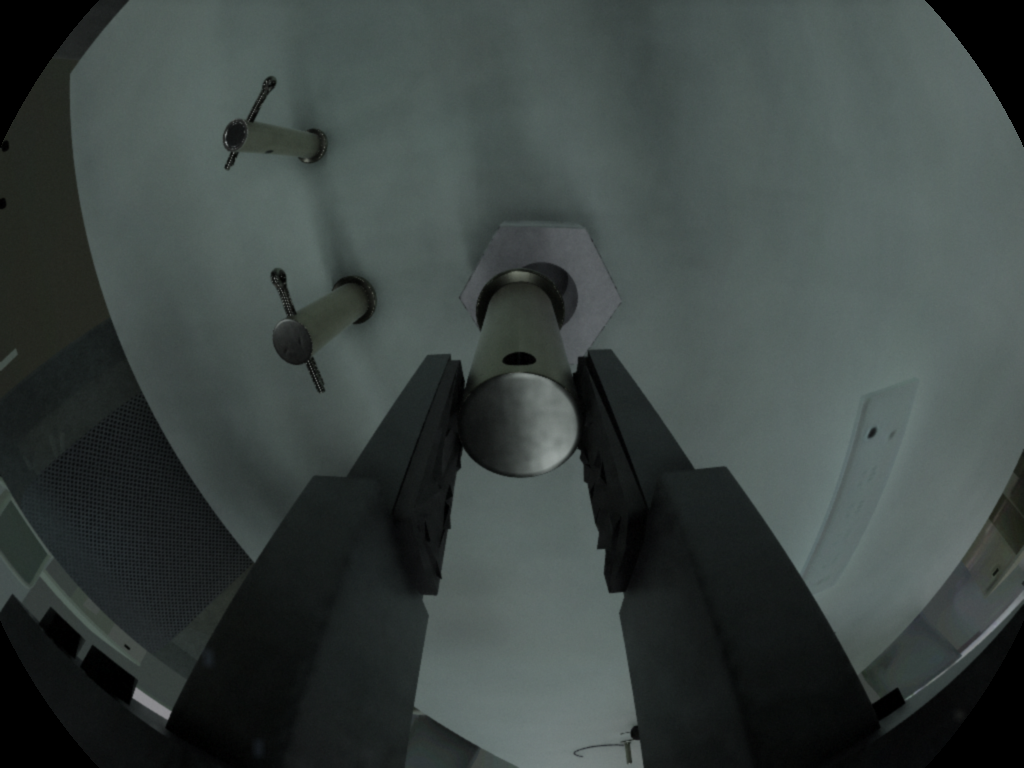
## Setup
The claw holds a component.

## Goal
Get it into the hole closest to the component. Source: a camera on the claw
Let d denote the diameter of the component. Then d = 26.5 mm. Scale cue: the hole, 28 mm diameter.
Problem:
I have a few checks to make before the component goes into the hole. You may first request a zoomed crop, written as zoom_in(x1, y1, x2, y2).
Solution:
zoom_in(340, 240, 660, 560)
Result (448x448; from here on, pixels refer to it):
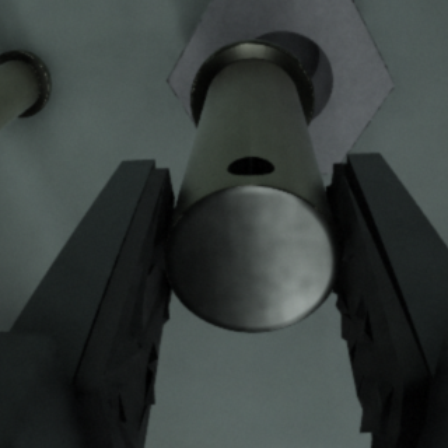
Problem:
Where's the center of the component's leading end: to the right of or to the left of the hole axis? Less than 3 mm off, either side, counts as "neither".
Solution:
left
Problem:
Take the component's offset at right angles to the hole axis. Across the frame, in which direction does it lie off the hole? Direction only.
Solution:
left
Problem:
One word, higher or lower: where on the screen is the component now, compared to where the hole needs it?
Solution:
higher
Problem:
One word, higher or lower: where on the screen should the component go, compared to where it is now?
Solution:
lower
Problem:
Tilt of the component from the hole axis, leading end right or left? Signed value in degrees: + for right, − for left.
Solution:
-1
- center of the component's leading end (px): (252, 98)
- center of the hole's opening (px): (282, 81)
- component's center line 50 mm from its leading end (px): (252, 204)
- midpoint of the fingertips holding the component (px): (252, 213)
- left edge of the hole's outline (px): (230, 81)
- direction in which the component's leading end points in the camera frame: [0.02, -0.45, 0.89]
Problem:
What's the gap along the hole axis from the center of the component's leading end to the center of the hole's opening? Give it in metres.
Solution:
Hard to tell from nearly end-on: about 0.0250 to 0.0410 m. A look from the side would help.
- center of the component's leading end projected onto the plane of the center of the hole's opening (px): (253, 68)
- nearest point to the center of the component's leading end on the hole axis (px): (287, 115)
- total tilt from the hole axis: 1°
